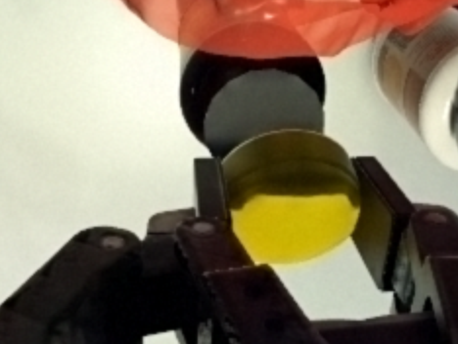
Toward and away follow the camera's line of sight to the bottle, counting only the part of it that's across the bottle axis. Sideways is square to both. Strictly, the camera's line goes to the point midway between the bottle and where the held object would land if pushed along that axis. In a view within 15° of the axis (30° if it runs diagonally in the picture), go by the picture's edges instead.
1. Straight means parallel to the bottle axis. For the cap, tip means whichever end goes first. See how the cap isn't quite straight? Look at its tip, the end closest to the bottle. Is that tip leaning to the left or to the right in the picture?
Right
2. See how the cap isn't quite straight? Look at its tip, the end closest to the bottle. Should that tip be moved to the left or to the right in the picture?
Left
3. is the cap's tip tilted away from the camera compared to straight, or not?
no
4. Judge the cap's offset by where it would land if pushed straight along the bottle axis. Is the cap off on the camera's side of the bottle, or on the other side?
the other side
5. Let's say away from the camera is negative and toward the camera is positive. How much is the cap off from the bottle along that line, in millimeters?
-11.9 mm
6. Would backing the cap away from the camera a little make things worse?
Yes
